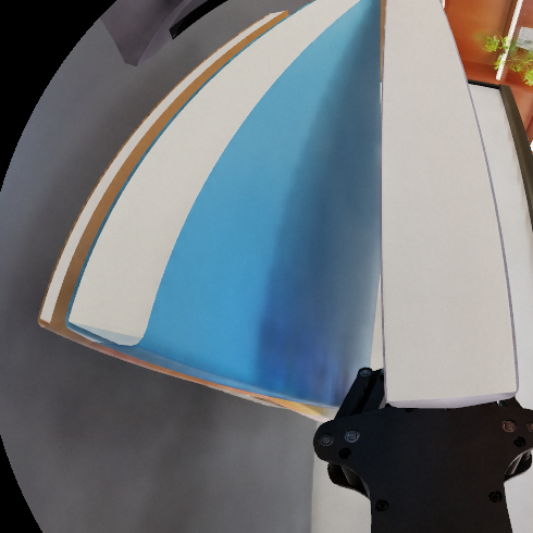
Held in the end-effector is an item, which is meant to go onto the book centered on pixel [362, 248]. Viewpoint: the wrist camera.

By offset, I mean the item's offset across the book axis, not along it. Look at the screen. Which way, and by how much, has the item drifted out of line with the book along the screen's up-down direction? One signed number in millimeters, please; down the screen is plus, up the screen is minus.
-10 mm

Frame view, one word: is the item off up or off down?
up

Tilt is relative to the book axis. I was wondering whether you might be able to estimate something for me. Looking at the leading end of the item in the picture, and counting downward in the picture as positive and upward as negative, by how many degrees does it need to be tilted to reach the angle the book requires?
-7°

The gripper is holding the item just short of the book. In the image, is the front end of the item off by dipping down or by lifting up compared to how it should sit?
down

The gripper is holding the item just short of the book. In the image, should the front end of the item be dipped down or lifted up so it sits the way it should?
up

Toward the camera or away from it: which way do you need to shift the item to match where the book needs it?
Toward
